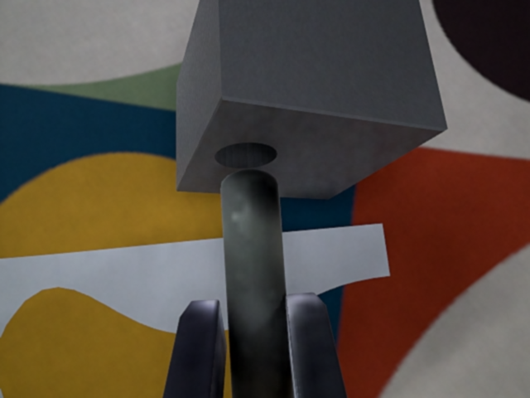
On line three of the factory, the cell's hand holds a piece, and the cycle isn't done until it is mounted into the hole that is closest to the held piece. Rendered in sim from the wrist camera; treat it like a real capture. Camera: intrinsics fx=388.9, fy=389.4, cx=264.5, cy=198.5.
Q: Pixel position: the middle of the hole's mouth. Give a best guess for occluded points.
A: [246, 156]

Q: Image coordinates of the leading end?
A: [248, 169]

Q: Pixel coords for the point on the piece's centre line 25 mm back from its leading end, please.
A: [254, 264]

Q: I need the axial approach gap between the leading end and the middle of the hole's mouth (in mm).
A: 3.1

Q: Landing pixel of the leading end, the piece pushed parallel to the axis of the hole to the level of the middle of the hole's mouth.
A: [247, 159]

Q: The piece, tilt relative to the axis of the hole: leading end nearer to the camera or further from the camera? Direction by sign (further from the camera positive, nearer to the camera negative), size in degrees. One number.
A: -10.6

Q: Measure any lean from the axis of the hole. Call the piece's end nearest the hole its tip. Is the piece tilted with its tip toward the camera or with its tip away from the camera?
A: It's tilted 10.6° with its tip toward the camera.

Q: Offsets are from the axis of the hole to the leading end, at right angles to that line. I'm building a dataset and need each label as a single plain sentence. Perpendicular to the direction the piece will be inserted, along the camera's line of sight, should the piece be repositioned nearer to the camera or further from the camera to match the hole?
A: It should be repositioned nearer to the camera.

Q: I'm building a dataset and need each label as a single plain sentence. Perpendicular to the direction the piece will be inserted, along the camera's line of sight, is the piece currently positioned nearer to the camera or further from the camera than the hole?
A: It is positioned further from the camera.

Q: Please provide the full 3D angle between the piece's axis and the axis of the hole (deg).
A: 10.6
